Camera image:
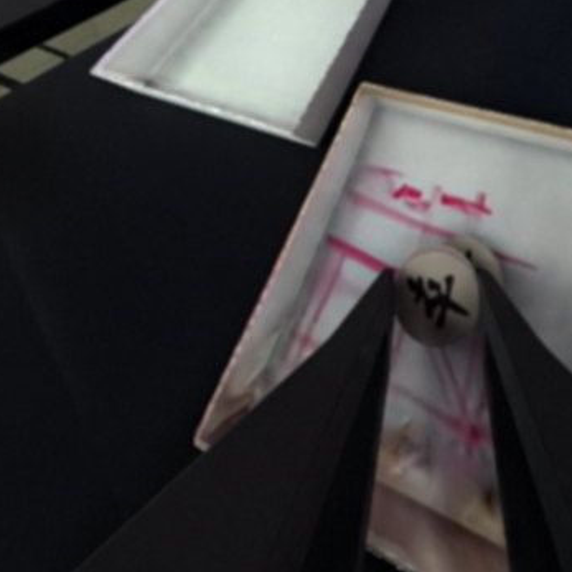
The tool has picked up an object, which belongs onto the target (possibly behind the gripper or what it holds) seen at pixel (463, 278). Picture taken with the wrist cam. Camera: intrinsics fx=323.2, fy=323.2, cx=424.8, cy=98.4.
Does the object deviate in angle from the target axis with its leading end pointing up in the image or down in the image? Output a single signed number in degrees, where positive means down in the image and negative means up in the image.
-18
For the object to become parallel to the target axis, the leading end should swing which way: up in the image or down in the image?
down
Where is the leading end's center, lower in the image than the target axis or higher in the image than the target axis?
lower
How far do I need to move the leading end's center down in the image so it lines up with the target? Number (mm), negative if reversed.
-2
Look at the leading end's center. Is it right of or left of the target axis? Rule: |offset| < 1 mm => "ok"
left
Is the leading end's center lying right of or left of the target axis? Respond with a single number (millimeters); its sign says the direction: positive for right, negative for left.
-9
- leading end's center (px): (436, 285)
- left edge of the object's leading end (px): (397, 286)
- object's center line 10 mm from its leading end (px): (436, 298)
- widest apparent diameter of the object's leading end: 88 px
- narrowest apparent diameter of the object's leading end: 80 px
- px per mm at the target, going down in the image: 3.3
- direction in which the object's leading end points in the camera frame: [0.04, 0.19, 0.98]
